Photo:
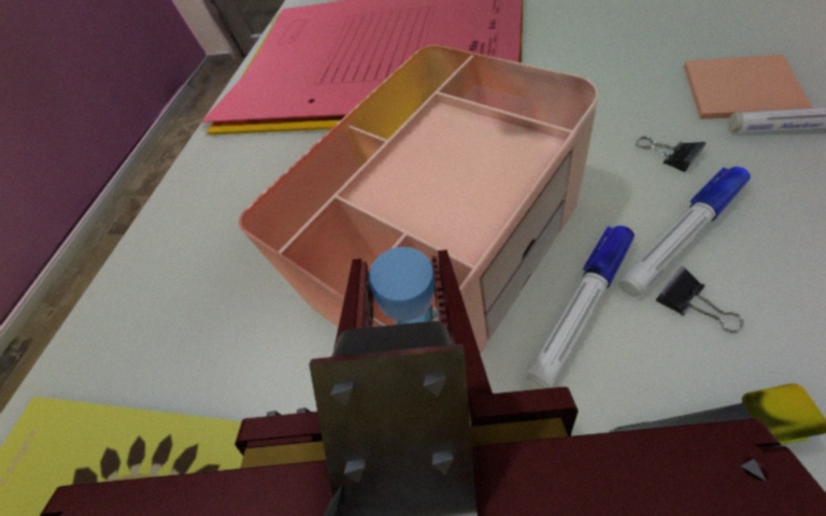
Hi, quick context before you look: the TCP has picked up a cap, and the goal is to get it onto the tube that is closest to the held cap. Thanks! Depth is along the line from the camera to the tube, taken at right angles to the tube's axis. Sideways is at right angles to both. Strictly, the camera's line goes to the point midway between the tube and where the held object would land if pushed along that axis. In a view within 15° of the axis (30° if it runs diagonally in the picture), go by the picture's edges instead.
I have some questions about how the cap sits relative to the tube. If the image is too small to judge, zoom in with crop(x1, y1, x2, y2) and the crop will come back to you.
crop(350, 270, 480, 400)
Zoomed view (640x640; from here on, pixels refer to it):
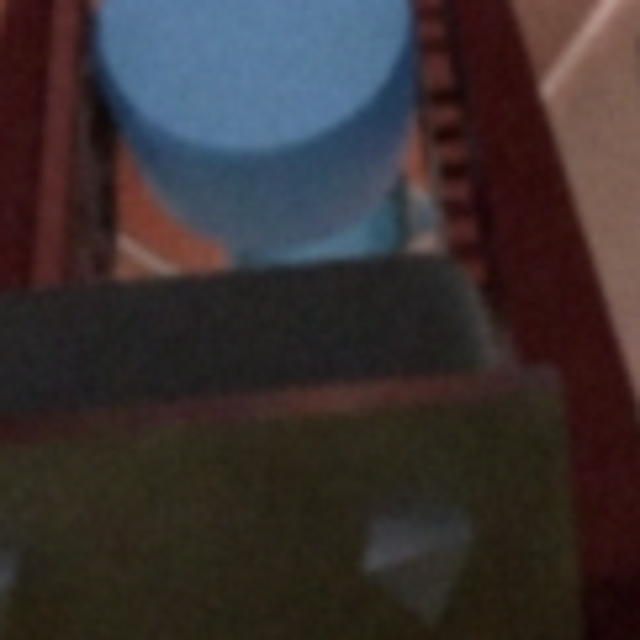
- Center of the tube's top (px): (317, 217)
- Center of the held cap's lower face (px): (273, 133)
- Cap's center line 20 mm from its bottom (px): (254, 18)
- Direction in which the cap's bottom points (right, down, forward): [0.06, 0.57, 0.82]
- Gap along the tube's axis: 24.7 mm
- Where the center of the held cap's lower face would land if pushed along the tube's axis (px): (321, 242)
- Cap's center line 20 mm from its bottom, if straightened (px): (226, 24)
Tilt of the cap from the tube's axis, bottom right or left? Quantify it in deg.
Left, 7°
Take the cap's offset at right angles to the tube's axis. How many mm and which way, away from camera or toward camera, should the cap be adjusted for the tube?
2.8 mm away from the camera.
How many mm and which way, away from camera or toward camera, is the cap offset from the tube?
2.8 mm toward the camera.
